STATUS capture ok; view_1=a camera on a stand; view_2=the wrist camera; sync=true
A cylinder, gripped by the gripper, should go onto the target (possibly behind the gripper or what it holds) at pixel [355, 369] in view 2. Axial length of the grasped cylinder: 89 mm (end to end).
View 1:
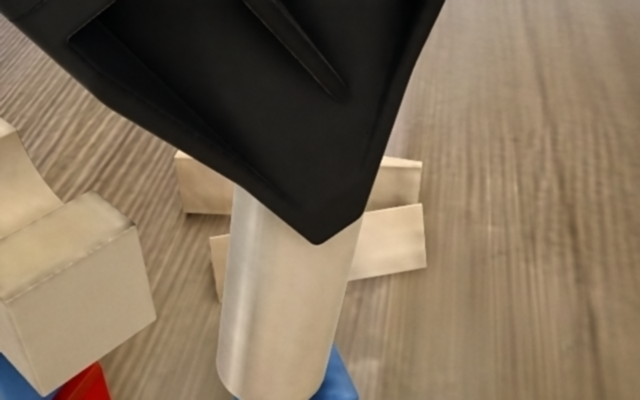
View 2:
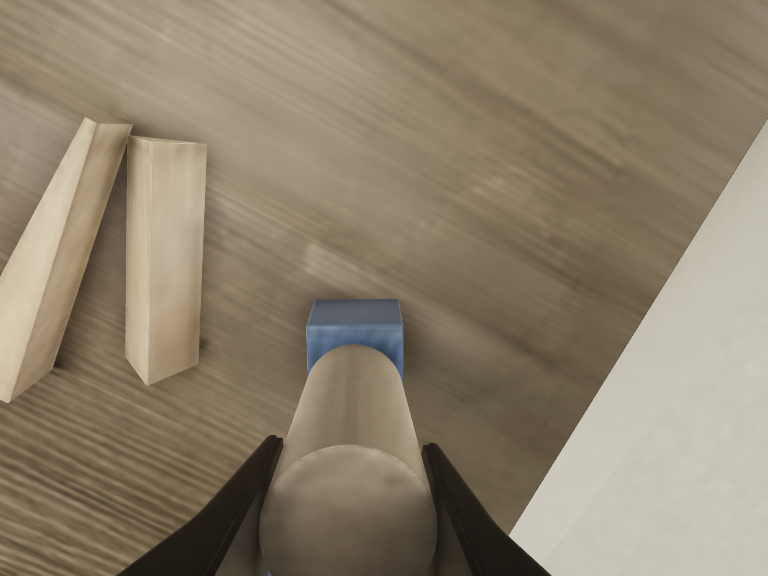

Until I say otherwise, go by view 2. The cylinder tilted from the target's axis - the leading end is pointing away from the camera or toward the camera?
Away
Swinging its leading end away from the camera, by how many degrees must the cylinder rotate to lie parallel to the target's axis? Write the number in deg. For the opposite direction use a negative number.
-9
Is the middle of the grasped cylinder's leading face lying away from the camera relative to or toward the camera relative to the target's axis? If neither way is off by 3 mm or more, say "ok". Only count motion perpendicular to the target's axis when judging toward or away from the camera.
Away
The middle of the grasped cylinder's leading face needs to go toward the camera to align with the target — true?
Yes
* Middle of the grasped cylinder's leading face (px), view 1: [271, 363]
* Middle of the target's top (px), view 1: [291, 368]
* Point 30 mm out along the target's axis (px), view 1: [288, 293]
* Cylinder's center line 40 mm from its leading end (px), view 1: [290, 253]
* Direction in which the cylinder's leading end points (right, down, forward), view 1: [-0.15, 0.78, 0.61]
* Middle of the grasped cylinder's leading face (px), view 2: [354, 391]
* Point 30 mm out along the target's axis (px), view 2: [352, 412]
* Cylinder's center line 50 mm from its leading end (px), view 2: [351, 449]
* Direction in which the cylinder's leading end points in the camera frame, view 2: [-0.04, -0.09, 0.99]
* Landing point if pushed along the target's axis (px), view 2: [354, 386]
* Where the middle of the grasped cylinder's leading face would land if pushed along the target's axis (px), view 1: [271, 373]
